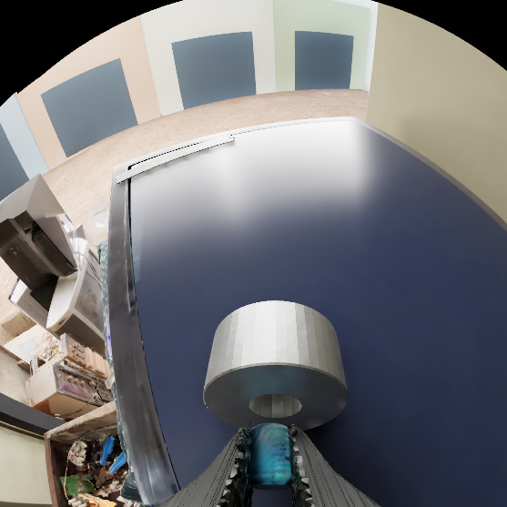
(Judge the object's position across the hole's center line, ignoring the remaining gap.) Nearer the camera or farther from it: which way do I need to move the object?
Farther from it.

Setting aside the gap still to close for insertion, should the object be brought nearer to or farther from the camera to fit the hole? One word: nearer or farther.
farther

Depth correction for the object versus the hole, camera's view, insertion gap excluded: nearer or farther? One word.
farther

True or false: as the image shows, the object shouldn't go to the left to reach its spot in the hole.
True

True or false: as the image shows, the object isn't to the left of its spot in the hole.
False

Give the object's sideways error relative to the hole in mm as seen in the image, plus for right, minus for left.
-1.6 mm
